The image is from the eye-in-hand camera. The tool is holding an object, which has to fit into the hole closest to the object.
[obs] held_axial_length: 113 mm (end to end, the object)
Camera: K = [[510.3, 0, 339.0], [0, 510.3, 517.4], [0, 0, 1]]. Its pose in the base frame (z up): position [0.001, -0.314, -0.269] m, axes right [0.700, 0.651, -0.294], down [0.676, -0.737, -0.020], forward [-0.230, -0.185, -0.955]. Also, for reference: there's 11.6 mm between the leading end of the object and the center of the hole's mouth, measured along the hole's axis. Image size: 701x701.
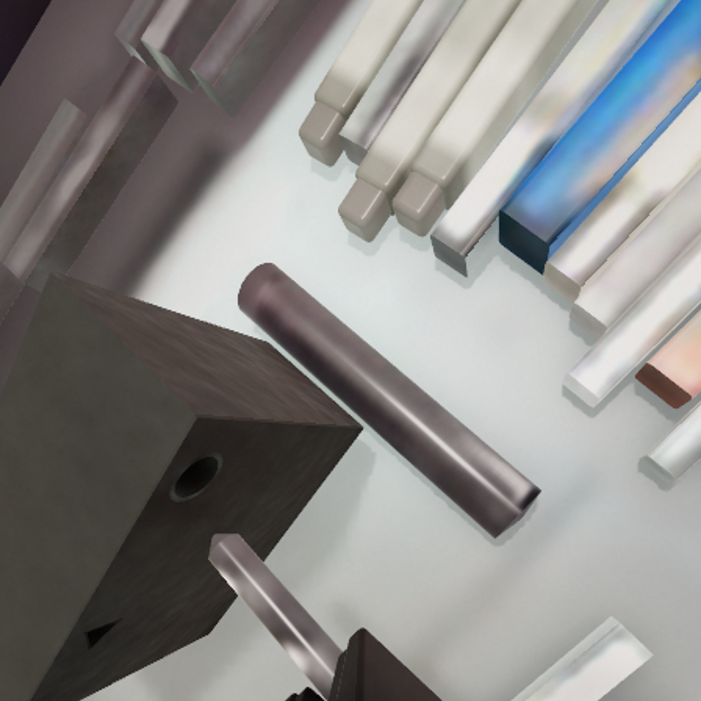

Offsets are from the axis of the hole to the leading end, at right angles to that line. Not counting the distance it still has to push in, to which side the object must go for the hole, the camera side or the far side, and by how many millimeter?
To the camera side, 2 mm.
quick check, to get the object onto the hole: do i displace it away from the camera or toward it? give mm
toward the camera, 2 mm
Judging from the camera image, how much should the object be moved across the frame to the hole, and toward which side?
6 mm toward the right
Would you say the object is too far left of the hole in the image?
Yes
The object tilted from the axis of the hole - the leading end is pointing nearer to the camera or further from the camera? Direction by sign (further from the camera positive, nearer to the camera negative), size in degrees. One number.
0
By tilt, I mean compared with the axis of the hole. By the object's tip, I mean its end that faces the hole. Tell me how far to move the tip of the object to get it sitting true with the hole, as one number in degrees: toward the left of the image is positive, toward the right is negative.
2°
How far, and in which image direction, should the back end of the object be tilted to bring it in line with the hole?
2° to the right
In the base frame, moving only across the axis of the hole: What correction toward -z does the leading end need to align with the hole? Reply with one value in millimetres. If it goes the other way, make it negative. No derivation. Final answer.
0
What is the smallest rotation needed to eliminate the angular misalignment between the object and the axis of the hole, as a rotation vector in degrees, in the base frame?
[0, 1, 2]
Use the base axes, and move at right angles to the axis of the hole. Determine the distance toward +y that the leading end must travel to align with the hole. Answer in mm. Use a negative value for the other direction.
6
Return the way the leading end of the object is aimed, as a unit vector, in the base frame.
[-1.00, 0.03, -0.02]
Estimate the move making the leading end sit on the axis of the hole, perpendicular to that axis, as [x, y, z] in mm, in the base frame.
[0.0, 6.1, -0.3]
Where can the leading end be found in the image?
(214, 535)
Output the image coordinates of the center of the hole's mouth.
(196, 477)
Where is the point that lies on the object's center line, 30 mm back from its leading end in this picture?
(308, 645)
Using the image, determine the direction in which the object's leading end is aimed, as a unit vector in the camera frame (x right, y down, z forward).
[-0.67, -0.70, 0.24]
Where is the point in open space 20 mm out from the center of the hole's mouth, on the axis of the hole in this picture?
(259, 542)
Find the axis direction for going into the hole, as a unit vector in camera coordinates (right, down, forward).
[-0.70, -0.68, 0.23]
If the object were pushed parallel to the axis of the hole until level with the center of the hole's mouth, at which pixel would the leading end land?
(179, 498)
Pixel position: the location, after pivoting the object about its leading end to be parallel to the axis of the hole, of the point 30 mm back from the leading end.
(313, 641)
